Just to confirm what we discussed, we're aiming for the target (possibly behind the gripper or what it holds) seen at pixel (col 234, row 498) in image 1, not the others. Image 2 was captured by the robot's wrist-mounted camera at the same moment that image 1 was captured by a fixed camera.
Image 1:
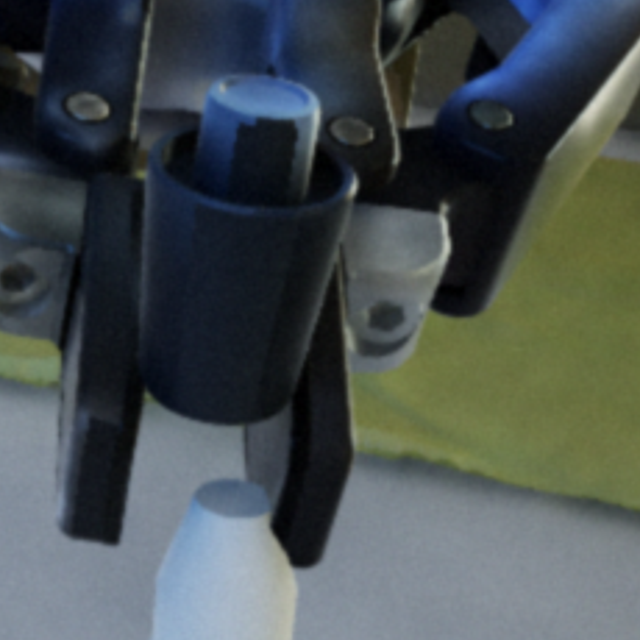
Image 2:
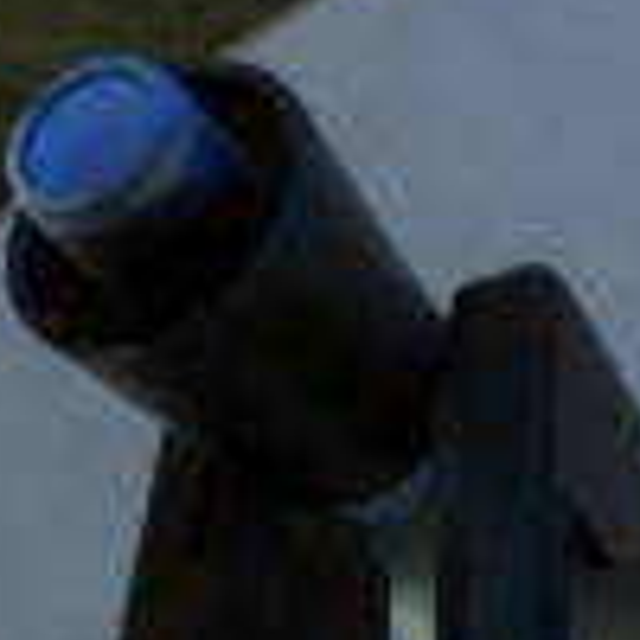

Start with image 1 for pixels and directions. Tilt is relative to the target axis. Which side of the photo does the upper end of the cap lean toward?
The right.

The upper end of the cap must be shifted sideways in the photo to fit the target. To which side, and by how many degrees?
Left, 4°

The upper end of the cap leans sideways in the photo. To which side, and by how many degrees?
Right, 4°

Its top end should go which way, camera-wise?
Away from the camera.

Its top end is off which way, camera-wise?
Toward the camera.

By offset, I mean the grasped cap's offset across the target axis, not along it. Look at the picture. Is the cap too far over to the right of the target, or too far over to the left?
left

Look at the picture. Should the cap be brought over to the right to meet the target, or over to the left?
right
